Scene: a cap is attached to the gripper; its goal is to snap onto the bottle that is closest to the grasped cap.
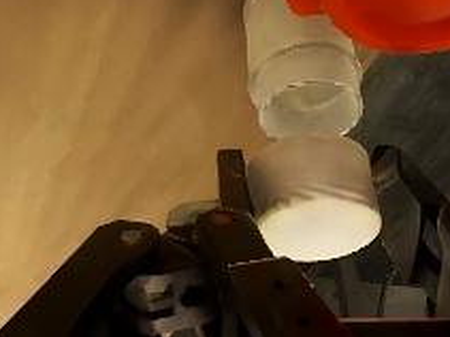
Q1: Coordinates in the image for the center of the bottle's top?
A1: (310, 115)
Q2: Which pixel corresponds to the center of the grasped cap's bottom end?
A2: (306, 169)
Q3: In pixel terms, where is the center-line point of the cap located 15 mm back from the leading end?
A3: (314, 217)
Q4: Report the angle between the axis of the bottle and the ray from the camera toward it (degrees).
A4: 52
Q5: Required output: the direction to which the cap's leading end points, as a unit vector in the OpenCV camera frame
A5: [-0.02, -0.80, 0.60]
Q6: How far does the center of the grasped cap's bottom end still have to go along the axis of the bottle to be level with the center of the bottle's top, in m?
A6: 0.0169 m
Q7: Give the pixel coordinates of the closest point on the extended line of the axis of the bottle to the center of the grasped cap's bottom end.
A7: (319, 164)
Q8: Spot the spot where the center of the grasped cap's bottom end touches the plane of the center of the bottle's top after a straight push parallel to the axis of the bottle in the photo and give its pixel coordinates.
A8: (299, 121)
